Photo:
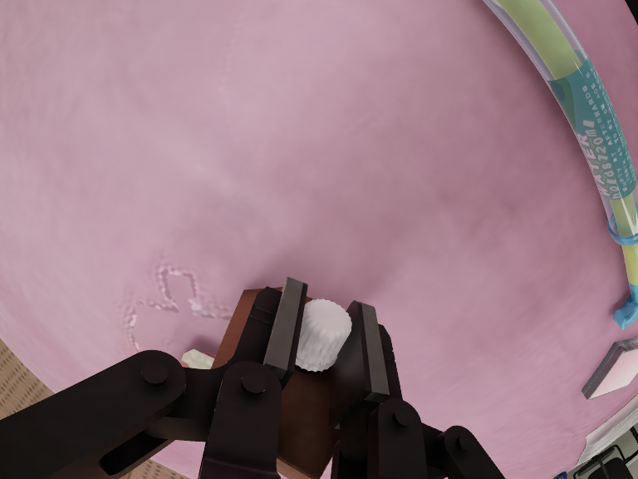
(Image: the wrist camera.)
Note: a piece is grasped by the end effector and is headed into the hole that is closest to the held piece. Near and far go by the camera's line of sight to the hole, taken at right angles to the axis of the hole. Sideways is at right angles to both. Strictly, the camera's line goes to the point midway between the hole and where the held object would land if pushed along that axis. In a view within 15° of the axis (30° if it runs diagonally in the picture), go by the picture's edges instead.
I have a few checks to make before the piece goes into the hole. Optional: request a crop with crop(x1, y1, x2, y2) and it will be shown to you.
crop(220, 280, 370, 430)
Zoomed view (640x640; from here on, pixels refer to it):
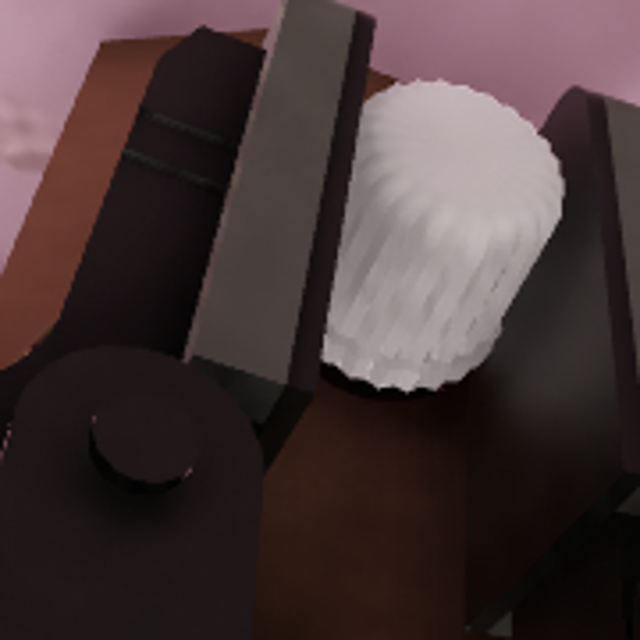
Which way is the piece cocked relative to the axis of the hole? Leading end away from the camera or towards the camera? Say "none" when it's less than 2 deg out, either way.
Towards
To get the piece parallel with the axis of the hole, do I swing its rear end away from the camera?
No
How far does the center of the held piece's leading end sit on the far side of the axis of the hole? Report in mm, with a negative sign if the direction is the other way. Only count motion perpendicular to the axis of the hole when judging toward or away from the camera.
-5.3
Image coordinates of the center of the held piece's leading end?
(386, 300)
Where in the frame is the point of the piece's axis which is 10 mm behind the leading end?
(431, 215)
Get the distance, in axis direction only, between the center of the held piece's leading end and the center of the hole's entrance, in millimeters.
9.0
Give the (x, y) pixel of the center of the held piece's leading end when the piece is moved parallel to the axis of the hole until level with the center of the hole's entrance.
(352, 350)
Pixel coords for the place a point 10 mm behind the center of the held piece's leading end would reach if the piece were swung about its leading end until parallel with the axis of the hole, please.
(430, 233)
